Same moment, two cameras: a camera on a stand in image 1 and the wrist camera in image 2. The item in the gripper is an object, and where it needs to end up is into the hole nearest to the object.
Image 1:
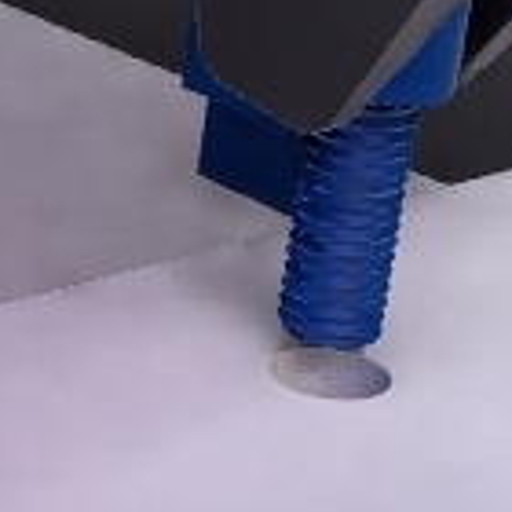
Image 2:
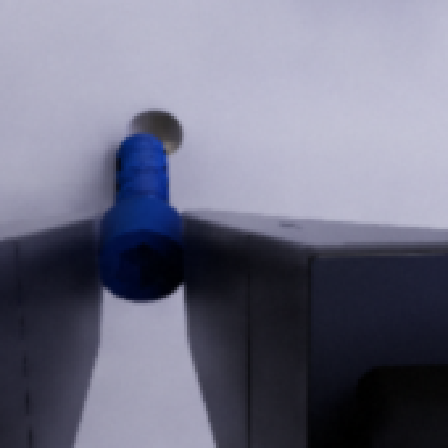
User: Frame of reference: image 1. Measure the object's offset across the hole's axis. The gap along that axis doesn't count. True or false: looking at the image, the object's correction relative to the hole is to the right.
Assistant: True
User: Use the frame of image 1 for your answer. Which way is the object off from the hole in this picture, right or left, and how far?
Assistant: Left, 1 mm
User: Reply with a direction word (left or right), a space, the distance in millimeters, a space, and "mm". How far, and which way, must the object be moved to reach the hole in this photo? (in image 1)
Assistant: right 1 mm
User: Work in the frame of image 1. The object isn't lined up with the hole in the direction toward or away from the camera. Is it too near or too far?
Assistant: Too far
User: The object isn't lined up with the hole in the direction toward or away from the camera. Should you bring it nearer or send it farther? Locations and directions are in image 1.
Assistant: Nearer
